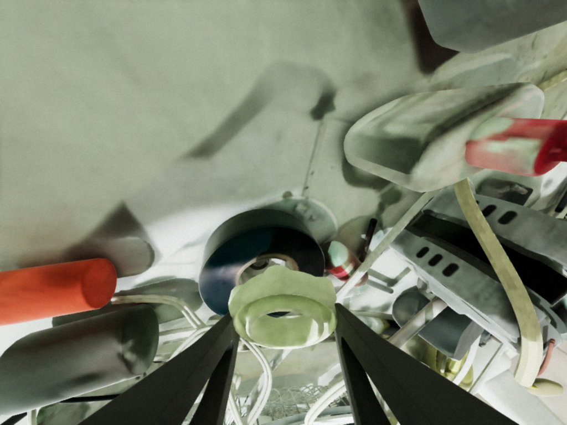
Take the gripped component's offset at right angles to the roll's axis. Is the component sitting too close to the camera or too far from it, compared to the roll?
Too close
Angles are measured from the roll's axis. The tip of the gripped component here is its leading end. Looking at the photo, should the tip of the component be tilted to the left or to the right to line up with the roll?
To the left.
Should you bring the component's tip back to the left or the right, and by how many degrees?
The left, 15°
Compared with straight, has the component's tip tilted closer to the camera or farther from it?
Closer to the camera.
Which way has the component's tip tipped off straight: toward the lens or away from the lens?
Toward the lens, by 3°.
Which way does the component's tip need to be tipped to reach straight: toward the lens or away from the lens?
Away from the lens, by 3°.
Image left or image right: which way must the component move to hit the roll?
Image left
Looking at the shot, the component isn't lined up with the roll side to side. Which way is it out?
Right
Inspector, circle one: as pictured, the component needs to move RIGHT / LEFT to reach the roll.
Left
